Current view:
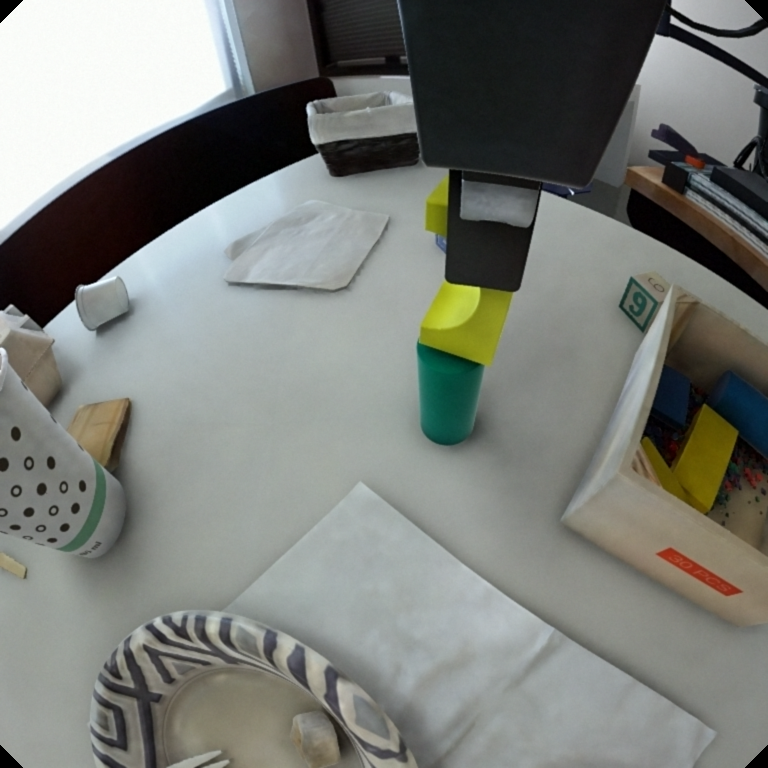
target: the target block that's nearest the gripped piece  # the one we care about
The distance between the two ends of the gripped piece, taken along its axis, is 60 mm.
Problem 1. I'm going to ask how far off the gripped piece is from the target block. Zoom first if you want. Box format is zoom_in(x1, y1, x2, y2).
zoom_in(370, 270, 520, 420)
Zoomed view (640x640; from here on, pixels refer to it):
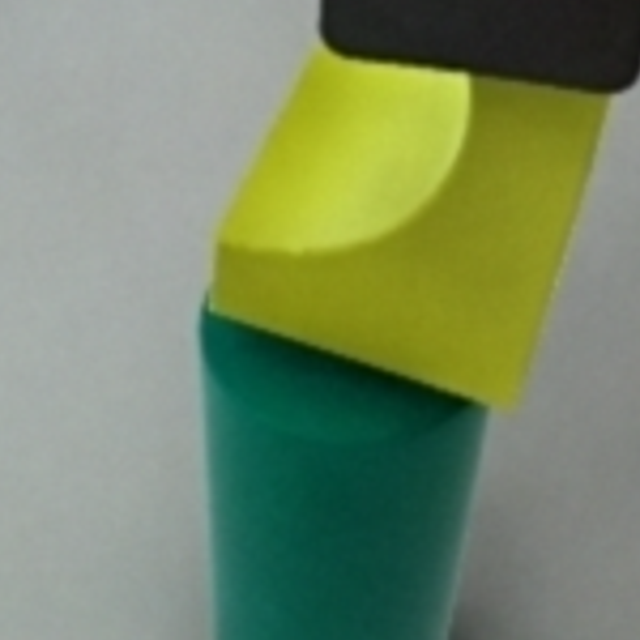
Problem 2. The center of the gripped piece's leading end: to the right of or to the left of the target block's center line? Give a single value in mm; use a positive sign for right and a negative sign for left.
4.8
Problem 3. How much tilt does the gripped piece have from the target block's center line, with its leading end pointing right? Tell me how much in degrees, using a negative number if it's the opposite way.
-4
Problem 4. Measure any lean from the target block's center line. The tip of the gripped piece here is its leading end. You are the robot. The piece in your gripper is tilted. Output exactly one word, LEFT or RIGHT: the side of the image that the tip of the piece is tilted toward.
LEFT
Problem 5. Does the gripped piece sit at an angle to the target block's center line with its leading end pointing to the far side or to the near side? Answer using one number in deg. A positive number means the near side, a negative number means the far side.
-2
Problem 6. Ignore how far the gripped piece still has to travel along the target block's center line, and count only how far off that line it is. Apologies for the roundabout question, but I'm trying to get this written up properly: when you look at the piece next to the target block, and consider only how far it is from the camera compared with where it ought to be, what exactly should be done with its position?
Move it closer to the camera
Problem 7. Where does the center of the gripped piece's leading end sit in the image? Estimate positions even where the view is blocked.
(405, 254)
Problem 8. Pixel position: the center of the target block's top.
(349, 321)
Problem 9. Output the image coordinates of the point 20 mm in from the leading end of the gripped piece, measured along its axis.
(435, 95)
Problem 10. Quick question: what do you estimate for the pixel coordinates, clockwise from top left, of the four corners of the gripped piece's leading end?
(310, 116), (583, 201), (513, 417), (207, 314)
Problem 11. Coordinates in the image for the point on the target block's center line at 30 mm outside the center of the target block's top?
(360, 68)
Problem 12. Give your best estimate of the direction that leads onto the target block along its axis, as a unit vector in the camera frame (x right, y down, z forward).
[0.11, 0.59, 0.80]
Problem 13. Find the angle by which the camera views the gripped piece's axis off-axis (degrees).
43 degrees
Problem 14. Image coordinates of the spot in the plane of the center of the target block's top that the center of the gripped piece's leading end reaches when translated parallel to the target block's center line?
(403, 279)
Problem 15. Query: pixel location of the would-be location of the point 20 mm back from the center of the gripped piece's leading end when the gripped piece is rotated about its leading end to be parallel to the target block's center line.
(418, 88)
